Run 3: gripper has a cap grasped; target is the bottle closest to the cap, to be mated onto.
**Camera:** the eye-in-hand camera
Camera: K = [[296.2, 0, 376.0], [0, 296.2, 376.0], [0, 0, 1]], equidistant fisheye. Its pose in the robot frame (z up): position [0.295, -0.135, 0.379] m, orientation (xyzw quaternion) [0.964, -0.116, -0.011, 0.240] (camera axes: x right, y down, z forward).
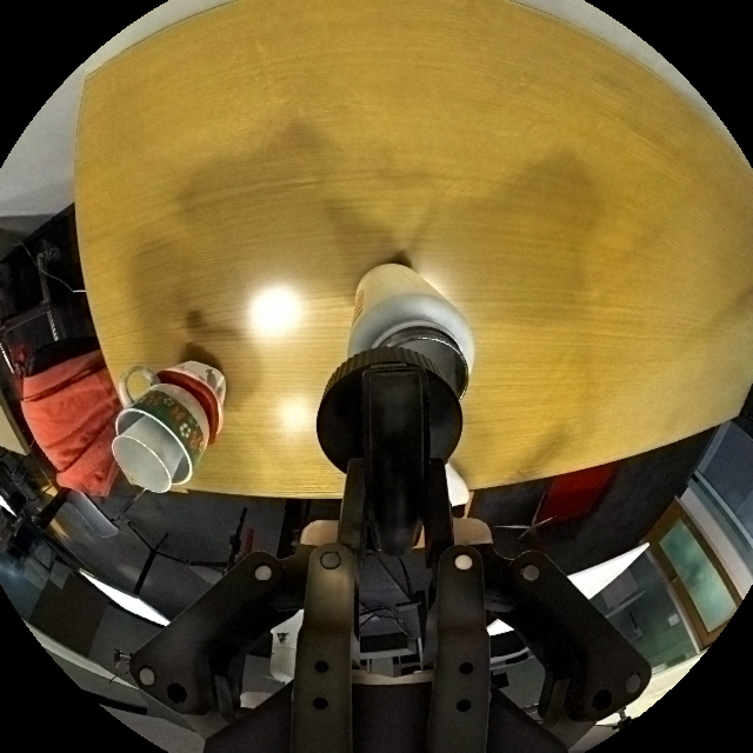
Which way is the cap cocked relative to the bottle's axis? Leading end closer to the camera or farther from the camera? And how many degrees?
farther, 4°
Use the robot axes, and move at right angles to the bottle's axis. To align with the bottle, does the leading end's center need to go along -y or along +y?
-y
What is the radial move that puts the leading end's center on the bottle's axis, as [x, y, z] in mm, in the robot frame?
[20.9, -2.4, 0.0]
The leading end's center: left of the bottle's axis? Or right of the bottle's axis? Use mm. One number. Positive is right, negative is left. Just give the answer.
-20.8
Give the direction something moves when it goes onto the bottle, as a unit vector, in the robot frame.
[0.00, 0.00, -1.00]
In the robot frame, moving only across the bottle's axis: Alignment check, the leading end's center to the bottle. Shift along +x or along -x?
+x
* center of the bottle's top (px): [421, 384]
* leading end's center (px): [387, 408]
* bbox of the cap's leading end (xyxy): [322, 345, 451, 458]
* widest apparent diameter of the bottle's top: 100 px
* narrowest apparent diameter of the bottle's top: 86 px
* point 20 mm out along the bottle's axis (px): [427, 402]
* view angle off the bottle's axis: 31°
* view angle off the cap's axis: 30°
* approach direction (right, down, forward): [-0.04, -0.46, 0.88]
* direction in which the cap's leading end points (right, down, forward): [-0.02, -0.40, 0.91]
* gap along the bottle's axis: 20.7 mm
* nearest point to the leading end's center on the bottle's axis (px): [427, 403]
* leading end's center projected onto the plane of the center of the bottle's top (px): [385, 388]
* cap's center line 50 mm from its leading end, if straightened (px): [396, 480]
